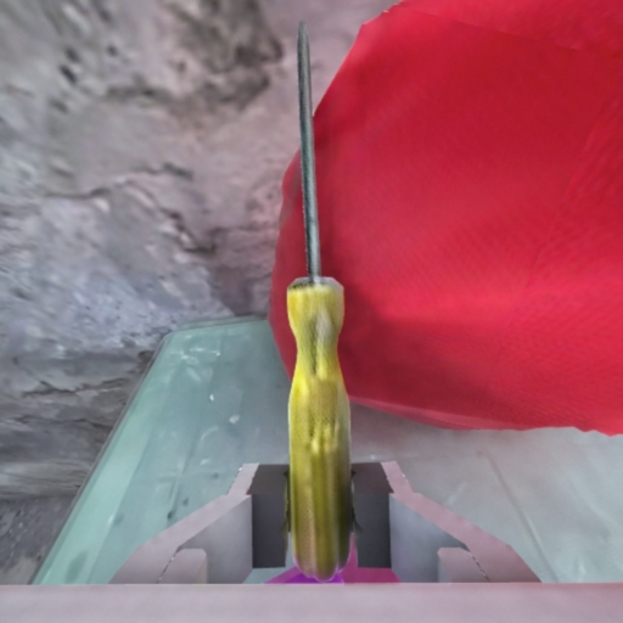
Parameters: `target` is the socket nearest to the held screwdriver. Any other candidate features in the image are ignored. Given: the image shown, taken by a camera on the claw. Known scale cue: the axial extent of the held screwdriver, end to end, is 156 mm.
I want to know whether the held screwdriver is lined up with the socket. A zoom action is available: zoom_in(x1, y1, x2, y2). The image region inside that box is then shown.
zoom_in(110, 263, 470, 623)
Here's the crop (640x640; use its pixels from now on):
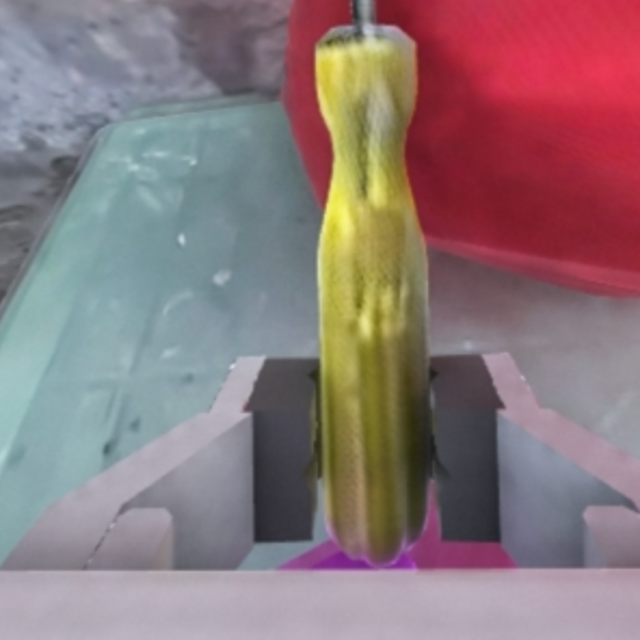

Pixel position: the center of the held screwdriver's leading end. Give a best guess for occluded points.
[376, 528]

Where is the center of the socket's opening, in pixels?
[356, 584]

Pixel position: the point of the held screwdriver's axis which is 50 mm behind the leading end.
[368, 229]

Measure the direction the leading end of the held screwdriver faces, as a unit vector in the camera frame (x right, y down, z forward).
[0.03, 1.00, 0.01]

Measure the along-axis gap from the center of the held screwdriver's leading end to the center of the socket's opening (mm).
10 mm

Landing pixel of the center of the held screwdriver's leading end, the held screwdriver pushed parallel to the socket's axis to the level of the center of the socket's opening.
[384, 605]

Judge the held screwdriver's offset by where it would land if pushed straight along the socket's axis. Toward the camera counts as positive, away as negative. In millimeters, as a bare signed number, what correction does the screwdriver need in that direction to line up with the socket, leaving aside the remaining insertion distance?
-7

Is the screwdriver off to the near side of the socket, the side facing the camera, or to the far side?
near

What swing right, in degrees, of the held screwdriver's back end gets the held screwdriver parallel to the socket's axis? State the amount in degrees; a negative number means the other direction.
-4

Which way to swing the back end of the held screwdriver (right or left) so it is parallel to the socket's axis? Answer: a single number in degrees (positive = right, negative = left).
-4

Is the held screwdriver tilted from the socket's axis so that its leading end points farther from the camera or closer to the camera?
farther

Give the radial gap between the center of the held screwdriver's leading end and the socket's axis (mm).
8 mm
